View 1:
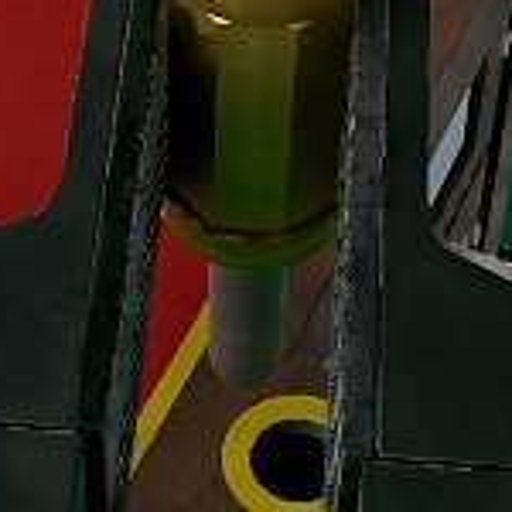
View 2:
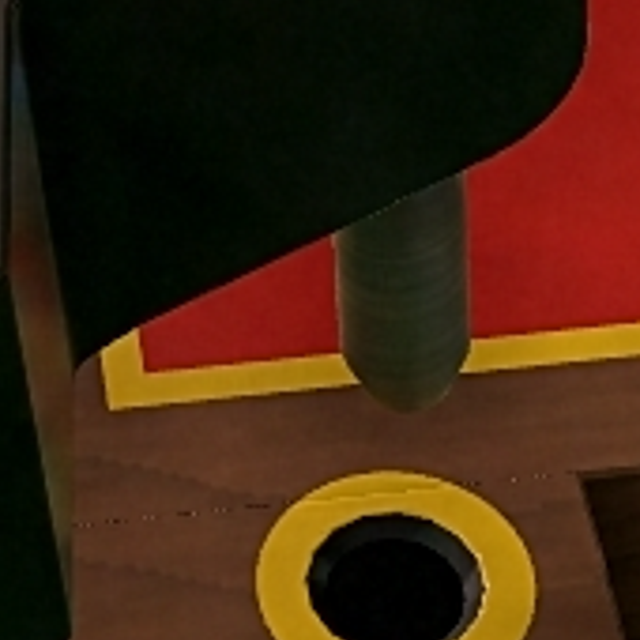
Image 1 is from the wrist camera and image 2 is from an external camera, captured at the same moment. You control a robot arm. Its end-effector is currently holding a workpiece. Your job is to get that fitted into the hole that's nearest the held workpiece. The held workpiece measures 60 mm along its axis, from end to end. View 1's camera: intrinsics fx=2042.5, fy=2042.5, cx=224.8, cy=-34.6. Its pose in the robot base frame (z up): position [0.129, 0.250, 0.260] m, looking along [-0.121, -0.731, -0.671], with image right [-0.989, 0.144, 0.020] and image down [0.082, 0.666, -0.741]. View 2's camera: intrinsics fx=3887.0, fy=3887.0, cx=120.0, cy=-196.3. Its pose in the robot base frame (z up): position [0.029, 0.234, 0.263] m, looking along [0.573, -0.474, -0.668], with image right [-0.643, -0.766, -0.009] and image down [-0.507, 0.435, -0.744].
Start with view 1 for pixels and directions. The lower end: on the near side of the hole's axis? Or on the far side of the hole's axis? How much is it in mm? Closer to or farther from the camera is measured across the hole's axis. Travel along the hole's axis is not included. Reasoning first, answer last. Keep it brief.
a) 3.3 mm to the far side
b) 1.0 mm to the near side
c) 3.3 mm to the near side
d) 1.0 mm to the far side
View 1: lower end at [243, 369], hole at [299, 459]
View 2: lower end at [407, 380], hole at [395, 582]
Let g be the gap along the axis, d the offset away from view 1's camera, and s the offset to the right in view 1
s ≈ -5.1 mm
In view 1 it looks 6.8 mm out along the axis: 0.56 g + 0.82 d + 0.02 s = 6.8
In view 2 it looks -0.1 mm across the axis (right is positive): 0.83 d + 0.56 s = -0.1
Solving: g = 7.5 mm, d = 3.3 mm
Answer: a
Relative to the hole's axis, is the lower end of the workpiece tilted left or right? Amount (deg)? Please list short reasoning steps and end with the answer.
Lower end at [243, 369]
30 mm back along its center line: [255, 144]
If it were straight, that would be at [254, 117]
The difference has a component of 2.6 px right
At about 13.85 px/mm, that's 2.6 / 13.85 = 0.2 mm
Its upper end leans asin(0.2 / 30) = 0° that way
Answer: 0 degrees
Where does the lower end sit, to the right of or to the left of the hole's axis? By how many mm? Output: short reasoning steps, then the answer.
Lower end at [243, 369], hole at [299, 459]
Gap along the axis ≈ 7.4 mm
Pushed straight in, it lands at [241, 422]
Its miss has a component of 60.0 px left
Scale that way ≈ 11.87 px/mm
Offset = 60.0 / 11.87 = 5.1 mm
Answer: 5.1 mm left
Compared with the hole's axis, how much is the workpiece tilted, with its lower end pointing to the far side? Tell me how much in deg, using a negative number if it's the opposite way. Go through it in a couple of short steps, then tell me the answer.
Lower end at [243, 369]
30 mm back along its center line: [255, 144]
If it were straight, that would be at [254, 117]
The difference has a component of 25.9 px to the near side
At about 10.12 px/mm, that's 25.9 / 10.12 = 2.6 mm
Its upper end leans asin(2.6 / 30) = 5° that way, so its lower end points to the far side
Answer: +5
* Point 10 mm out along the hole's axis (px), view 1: [304, 387]
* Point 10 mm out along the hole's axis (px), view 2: [404, 447]
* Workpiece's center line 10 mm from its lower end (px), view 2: [400, 244]
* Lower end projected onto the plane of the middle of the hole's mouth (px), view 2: [400, 480]
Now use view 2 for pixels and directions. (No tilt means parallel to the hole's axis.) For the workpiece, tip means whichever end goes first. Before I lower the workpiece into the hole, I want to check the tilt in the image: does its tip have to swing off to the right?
No
